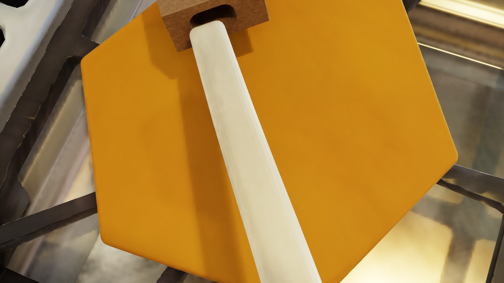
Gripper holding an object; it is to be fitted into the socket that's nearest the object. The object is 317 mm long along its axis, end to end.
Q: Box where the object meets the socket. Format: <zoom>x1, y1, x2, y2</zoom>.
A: <zoom>110, 0, 290, 180</zoom>
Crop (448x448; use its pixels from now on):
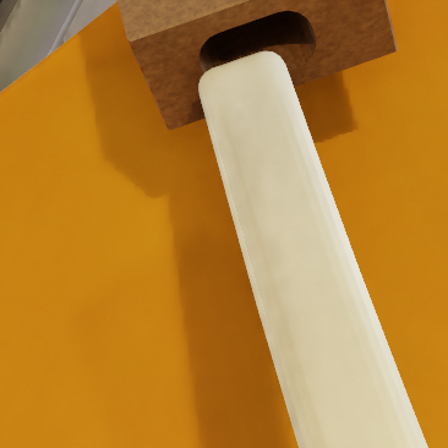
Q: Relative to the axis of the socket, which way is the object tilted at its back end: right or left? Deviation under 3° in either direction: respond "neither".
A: neither
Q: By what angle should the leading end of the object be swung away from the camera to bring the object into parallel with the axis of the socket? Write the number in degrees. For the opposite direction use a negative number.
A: -10
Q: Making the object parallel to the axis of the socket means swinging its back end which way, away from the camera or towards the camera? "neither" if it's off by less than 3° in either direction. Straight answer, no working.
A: away
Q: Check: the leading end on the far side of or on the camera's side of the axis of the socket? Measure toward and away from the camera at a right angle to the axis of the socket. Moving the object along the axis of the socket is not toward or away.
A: camera's side
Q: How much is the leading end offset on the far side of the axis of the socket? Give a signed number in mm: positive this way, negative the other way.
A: -2
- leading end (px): x=240, y=71
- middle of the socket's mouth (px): x=258, y=51
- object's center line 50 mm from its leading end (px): x=303, y=265
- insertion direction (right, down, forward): [-0.27, -0.79, 0.55]
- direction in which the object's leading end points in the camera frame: [-0.23, -0.68, 0.69]
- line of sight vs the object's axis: 34°
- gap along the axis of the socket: 5 mm
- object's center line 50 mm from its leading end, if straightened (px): x=317, y=303
